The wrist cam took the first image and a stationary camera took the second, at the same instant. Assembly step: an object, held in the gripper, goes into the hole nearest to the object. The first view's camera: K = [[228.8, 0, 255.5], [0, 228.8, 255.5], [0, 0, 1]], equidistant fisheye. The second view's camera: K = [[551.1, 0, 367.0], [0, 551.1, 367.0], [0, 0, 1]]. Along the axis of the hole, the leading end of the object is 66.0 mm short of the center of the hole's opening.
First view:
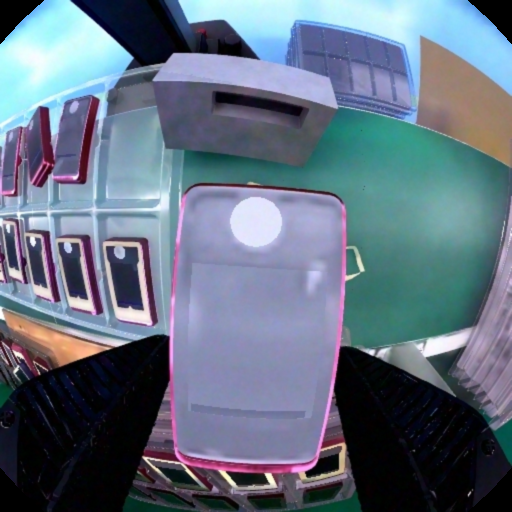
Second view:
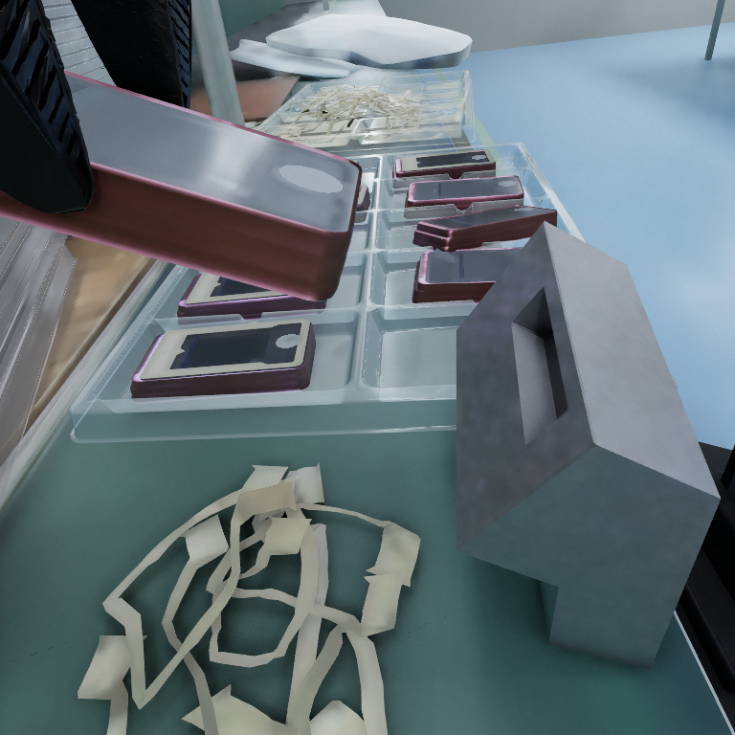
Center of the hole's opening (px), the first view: (259, 109)
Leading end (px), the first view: (264, 194)
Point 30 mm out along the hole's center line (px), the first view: (254, 146)
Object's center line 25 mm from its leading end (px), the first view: (259, 267)
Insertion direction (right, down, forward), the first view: [0.07, -0.96, 0.28]
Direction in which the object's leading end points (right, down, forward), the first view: [0.07, -0.99, 0.11]
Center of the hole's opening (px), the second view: (535, 359)
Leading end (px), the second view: (351, 227)
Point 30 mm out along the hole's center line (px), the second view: (446, 318)
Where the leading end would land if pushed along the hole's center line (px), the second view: (571, 333)
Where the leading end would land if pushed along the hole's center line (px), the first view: (271, 89)

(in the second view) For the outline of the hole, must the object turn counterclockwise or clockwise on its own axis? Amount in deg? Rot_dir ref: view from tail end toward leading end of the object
9° clockwise

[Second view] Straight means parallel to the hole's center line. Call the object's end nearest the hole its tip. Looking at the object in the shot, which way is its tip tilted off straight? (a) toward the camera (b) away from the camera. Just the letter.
a

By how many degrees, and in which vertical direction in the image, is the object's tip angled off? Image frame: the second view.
9° up

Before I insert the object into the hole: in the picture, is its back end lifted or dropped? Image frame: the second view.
Dropped

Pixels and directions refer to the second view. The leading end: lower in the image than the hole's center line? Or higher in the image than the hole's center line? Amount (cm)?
1.07 cm higher

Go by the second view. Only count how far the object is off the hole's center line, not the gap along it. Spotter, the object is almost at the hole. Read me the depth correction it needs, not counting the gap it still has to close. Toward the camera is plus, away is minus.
-11.0 mm

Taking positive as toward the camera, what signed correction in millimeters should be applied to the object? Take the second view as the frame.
-11.0 mm
